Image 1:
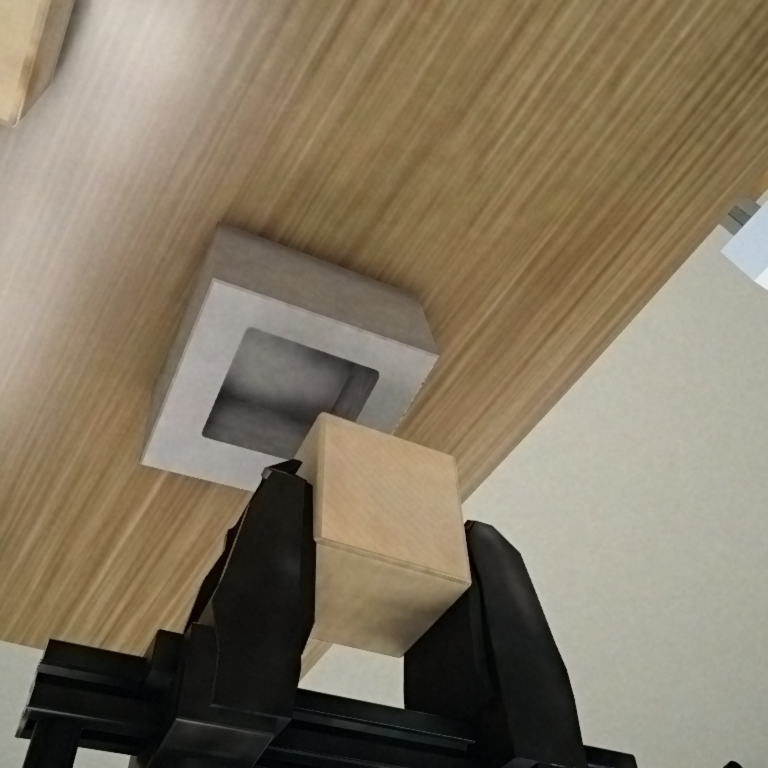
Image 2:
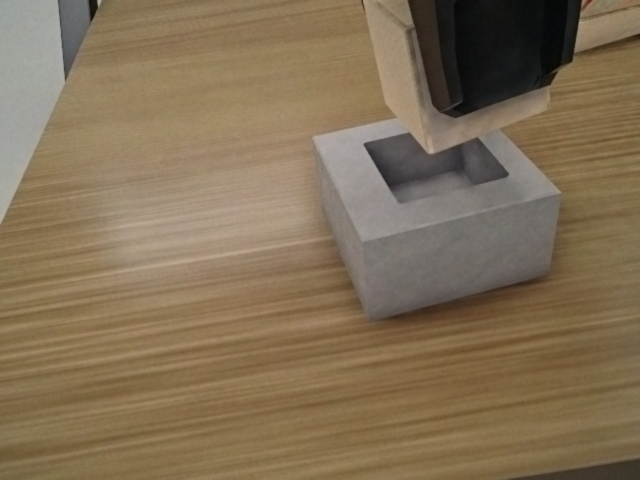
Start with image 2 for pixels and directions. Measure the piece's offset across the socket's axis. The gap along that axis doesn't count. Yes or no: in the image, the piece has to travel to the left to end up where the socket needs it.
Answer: Yes

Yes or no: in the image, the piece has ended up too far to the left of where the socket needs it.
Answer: No

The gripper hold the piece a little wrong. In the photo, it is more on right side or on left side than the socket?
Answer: Right side

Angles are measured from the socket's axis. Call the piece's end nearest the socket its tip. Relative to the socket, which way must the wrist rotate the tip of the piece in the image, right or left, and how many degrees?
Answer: Left, 9 degrees

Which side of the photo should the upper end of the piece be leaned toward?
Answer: The right.

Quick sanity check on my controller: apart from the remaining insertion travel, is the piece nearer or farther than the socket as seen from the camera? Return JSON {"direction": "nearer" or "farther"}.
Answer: {"direction": "nearer"}

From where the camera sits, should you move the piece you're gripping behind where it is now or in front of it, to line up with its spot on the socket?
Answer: Behind
